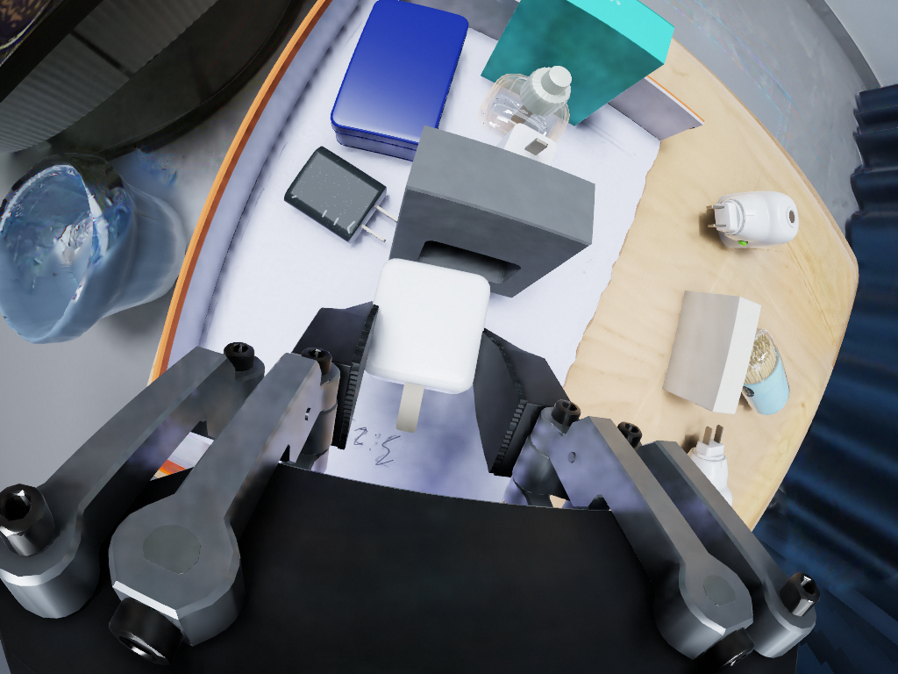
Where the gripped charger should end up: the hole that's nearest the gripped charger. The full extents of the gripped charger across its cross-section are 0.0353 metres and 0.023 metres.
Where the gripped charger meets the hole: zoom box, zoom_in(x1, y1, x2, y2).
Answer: zoom_in(290, 120, 670, 500)
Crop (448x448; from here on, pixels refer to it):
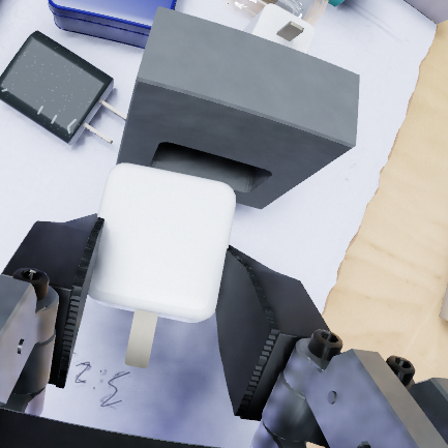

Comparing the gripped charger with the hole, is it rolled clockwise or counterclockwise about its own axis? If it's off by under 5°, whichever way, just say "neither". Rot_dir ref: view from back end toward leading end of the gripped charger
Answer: Counterclockwise

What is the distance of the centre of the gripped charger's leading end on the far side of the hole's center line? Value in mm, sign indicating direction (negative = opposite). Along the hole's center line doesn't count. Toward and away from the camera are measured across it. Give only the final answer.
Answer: -15.9

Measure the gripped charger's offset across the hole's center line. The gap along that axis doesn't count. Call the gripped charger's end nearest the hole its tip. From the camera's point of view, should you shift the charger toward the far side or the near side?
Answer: The far side

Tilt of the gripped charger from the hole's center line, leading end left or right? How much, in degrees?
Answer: Left, 1°

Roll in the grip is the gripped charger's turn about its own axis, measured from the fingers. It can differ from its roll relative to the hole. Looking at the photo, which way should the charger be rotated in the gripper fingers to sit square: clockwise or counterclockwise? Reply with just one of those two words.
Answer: clockwise

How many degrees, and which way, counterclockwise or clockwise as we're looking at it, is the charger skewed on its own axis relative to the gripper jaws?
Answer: 6 degrees counterclockwise

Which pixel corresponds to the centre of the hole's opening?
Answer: (209, 169)

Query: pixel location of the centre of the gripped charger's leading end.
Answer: (173, 181)

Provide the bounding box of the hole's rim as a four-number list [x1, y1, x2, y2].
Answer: [148, 139, 275, 194]

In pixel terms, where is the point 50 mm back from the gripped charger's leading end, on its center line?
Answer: (138, 356)

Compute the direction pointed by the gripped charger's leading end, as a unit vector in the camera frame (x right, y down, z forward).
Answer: [0.19, -0.97, 0.18]

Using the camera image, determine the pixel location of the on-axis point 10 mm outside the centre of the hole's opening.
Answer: (203, 197)

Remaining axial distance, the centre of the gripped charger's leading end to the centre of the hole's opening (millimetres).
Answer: 12.5 mm

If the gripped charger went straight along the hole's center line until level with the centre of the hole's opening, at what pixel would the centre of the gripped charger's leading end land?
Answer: (182, 143)

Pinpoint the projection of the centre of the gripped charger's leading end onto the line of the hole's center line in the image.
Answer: (201, 204)
